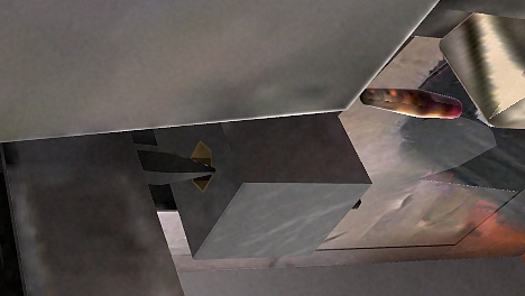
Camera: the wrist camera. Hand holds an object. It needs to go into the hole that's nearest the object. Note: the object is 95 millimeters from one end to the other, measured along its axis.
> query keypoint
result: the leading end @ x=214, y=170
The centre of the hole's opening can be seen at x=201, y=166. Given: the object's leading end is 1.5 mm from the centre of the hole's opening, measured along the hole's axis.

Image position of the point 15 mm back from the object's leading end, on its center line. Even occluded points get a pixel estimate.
x=156, y=165

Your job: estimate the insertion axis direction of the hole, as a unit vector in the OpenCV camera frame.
[0.91, 0.04, 0.41]

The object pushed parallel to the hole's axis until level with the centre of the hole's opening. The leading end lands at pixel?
x=221, y=170

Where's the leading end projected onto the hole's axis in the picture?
x=195, y=166

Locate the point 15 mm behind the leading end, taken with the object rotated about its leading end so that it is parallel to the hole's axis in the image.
x=148, y=169

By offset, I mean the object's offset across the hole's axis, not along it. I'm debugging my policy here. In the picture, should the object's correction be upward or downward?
Upward

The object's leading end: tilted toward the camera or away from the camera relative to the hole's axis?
away

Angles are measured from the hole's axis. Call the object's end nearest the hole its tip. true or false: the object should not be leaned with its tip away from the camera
true

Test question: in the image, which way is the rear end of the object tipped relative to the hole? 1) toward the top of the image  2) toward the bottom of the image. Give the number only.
1

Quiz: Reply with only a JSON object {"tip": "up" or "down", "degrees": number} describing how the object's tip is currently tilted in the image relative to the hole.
{"tip": "down", "degrees": 4}

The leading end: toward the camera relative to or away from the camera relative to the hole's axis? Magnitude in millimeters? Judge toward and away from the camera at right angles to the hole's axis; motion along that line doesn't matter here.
toward, 9.1 mm

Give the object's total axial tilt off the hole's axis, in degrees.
12 degrees
